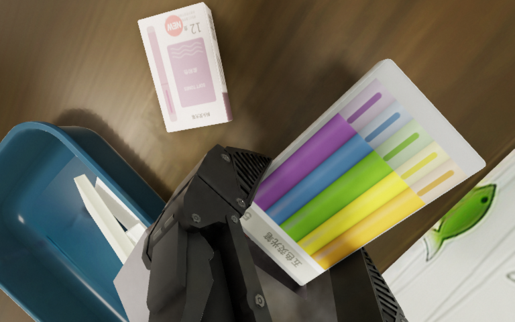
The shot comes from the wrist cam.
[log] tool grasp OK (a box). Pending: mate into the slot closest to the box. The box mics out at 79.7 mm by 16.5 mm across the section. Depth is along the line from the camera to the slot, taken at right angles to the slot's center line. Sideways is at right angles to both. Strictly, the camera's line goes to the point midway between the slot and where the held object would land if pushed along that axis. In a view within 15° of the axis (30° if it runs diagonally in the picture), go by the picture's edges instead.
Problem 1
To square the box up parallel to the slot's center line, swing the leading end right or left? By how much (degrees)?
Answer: Right, 10°
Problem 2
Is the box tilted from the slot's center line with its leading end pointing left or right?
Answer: Left
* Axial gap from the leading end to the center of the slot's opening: 9 mm
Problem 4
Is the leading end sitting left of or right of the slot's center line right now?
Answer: Left
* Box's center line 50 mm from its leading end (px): (315, 203)
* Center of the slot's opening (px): (260, 256)
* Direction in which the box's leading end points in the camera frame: [-0.68, 0.65, 0.33]
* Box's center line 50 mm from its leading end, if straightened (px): (306, 194)
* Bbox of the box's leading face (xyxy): [221, 202, 301, 288]
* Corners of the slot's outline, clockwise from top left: (217, 216), (306, 278), (307, 301), (208, 231)
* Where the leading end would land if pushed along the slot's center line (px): (256, 252)
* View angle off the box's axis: 59°
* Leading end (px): (263, 244)
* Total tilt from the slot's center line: 10°
